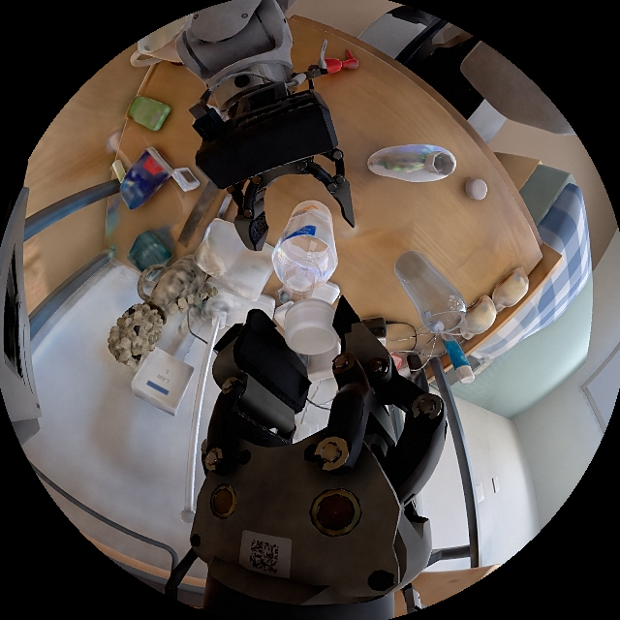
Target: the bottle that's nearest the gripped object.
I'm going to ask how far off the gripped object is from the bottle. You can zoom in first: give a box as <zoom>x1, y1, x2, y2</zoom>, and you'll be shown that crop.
<zoom>250, 240, 400, 390</zoom>
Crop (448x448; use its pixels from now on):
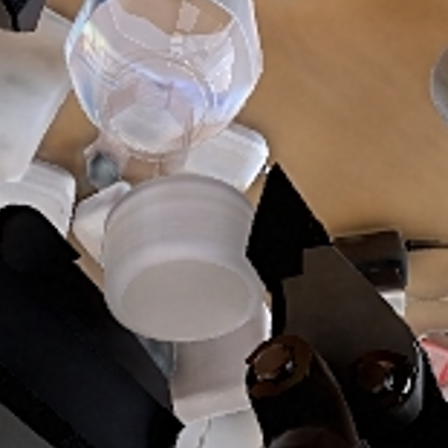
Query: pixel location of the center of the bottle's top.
[144, 141]
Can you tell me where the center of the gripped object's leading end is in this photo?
[181, 229]
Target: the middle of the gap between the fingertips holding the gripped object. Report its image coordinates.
[193, 242]
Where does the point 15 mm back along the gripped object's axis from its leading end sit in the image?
[185, 291]
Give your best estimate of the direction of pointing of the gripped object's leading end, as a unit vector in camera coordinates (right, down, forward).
[-0.05, -0.71, 0.70]
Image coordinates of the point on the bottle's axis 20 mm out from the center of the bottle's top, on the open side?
[136, 188]
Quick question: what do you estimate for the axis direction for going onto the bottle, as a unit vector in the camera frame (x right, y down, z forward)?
[0.05, -0.61, 0.79]
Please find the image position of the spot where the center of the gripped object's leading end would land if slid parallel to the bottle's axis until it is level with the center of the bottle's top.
[189, 123]
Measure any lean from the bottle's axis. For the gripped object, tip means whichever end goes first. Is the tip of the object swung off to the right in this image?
No.
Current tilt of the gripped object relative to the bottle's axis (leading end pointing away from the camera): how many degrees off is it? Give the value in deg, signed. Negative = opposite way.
-7.4
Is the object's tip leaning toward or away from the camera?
It's leaning toward the camera.
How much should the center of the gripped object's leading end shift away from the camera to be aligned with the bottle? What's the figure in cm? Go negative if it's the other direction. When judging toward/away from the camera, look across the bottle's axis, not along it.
0.68
